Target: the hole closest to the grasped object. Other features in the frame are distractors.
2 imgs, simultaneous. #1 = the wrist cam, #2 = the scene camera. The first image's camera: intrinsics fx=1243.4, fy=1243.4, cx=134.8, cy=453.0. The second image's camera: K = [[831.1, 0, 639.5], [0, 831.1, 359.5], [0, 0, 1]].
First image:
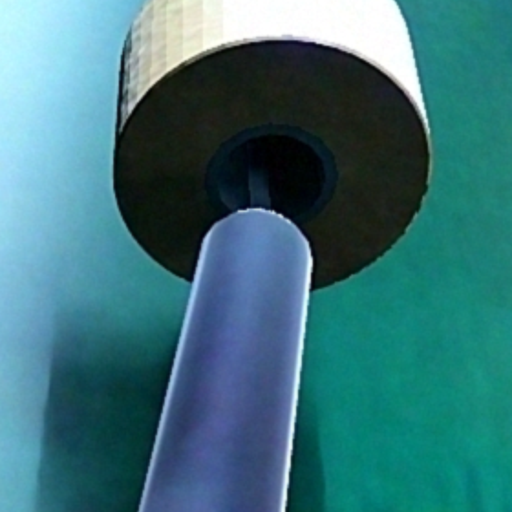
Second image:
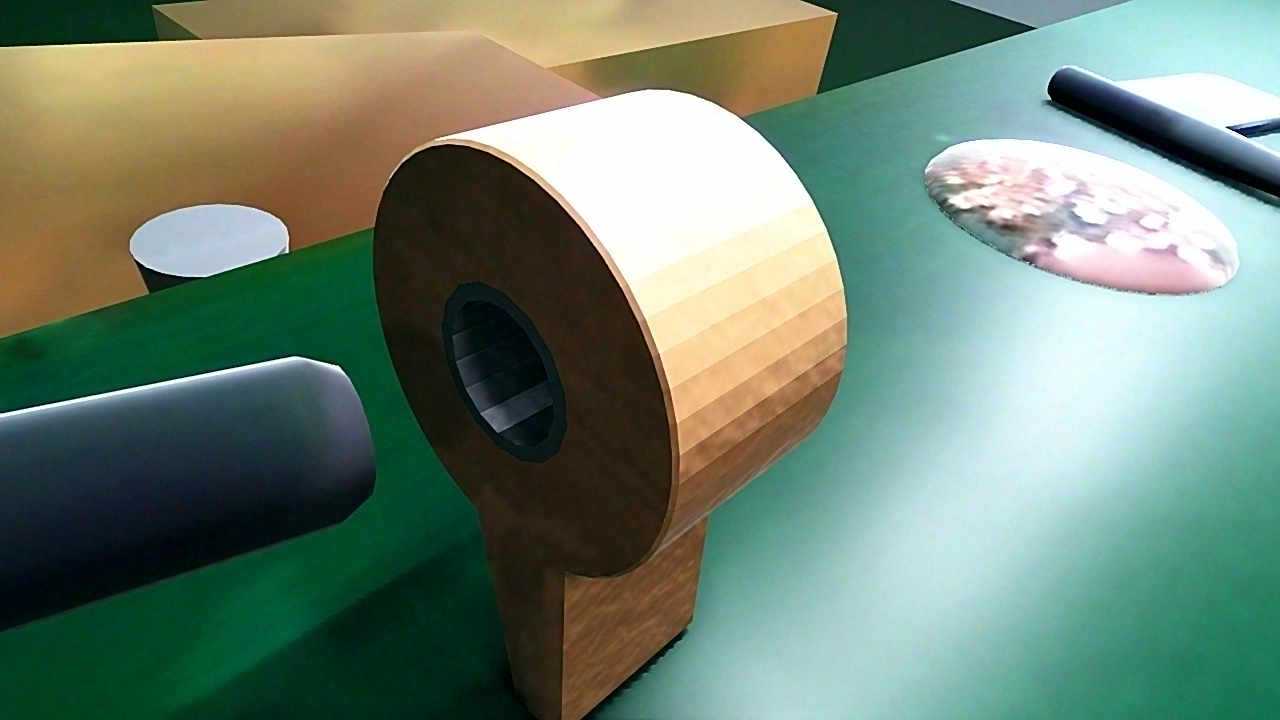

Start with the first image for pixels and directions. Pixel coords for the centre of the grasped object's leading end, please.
x=257, y=248
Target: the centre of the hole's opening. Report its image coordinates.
x=270, y=180
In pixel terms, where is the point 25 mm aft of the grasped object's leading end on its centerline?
x=244, y=322
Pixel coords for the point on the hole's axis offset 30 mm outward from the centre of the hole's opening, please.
x=277, y=277
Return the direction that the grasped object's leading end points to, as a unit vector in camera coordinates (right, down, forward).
[0.16, -0.65, 0.75]
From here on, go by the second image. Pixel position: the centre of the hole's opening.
x=500, y=374
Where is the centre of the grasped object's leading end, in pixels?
x=348, y=433
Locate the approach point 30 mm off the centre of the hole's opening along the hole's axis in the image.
x=297, y=472
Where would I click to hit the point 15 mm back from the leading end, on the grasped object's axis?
x=219, y=466
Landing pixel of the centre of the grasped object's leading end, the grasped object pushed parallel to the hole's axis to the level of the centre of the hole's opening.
x=485, y=369
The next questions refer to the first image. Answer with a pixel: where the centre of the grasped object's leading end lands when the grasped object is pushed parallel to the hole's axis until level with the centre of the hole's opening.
x=253, y=180
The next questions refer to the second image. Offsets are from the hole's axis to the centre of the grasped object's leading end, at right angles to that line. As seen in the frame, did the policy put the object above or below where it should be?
Above
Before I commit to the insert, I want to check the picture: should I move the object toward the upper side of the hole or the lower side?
Move it toward the lower side in the picture.
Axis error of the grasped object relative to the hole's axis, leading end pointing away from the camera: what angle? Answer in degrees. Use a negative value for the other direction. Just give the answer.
-3
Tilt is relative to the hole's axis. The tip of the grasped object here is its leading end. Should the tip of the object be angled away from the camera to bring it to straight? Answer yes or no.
yes
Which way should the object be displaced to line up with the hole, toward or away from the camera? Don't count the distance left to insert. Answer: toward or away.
toward
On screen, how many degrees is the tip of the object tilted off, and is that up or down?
11°, down
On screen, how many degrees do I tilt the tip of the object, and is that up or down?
11°, up
